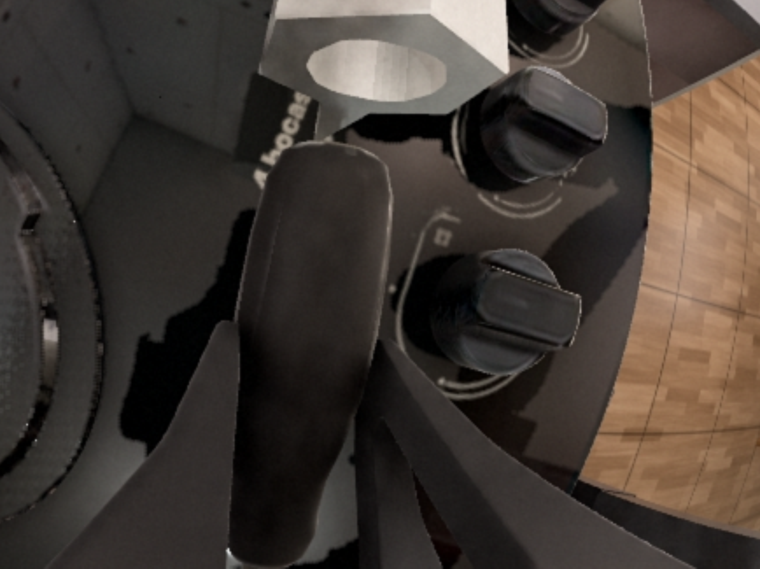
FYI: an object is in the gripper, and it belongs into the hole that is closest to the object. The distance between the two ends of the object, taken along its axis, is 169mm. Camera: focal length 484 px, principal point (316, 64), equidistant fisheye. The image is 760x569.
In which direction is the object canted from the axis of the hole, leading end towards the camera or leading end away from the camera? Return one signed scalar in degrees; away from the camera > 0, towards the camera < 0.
-6
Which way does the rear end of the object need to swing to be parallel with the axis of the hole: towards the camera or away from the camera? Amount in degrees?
Towards, 6°
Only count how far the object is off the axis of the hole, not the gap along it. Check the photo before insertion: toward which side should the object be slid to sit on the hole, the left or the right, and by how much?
The right, 6.3 mm
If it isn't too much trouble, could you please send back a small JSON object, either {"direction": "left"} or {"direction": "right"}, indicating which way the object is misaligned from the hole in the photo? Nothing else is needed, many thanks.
{"direction": "left"}
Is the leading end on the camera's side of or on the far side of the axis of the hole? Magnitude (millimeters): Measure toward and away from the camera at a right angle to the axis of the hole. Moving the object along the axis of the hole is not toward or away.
Camera's side, 0.2 mm
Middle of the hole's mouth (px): (376, 74)
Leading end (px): (335, 147)
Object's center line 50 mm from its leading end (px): (292, 398)
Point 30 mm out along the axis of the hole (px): (360, 222)
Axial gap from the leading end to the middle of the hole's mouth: 16.3 mm
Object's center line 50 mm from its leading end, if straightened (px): (297, 407)
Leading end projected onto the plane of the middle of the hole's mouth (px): (345, 70)
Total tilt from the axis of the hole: 6°
